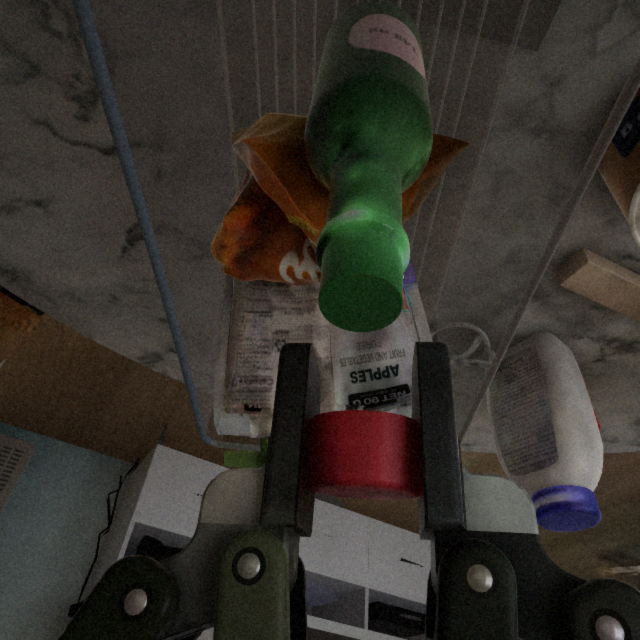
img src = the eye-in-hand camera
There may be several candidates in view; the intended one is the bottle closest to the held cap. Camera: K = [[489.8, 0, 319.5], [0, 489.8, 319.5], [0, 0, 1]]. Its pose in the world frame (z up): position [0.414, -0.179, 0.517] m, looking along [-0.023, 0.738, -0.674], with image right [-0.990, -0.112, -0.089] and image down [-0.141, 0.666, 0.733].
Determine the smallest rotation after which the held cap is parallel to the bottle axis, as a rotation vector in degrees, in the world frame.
[17, 3, 0]
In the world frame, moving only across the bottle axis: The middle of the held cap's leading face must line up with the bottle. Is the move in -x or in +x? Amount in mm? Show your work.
Move right ≈ -2.0 mm, along [-0.99, -0.15, 0.00]
Move away from the camera ≈ -5.3 mm, along [-0.15, 0.99, 0.00]
x: -2.0 × -0.99 + -5.3 × -0.15 = 2.8 mm
So: +x, 2.8 mm
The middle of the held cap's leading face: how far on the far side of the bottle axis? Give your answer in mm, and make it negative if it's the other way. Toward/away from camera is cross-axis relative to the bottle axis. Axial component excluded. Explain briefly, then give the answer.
Leading end at (364, 424), bottle at (360, 304)
Gap along the axis ≈ 30.9 mm
Pushed straight on, it lands at (367, 319)
Its miss has a component of 14.4 px away from the camera
Scale that way ≈ 2.72 px/mm
Offset = 14.4 / 2.72 = 5.3 mm
So: 5.3
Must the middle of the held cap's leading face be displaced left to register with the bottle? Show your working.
Leading end at (364, 424), bottle at (360, 304)
Gap along the axis ≈ 30.9 mm
Pushed straight on, it lands at (367, 319)
Its miss has a component of 7.9 px right
Scale that way ≈ 3.95 px/mm
Offset = 7.9 / 3.95 = 2.0 mm
So: yes
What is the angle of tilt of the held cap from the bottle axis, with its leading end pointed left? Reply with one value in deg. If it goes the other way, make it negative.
0
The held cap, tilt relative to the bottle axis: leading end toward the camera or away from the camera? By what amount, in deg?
toward, 17°
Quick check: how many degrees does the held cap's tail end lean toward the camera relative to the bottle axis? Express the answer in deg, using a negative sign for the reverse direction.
-17
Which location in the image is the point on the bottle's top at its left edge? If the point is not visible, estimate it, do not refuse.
(317, 303)
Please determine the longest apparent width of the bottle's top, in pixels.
85 px
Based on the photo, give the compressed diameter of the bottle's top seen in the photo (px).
59 px
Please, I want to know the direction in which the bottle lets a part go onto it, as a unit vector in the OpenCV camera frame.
[0.09, -0.73, 0.67]
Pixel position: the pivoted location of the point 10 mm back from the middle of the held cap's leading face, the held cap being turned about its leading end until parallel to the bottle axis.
(362, 468)
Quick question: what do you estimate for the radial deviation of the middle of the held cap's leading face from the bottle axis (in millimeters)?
5.7 mm
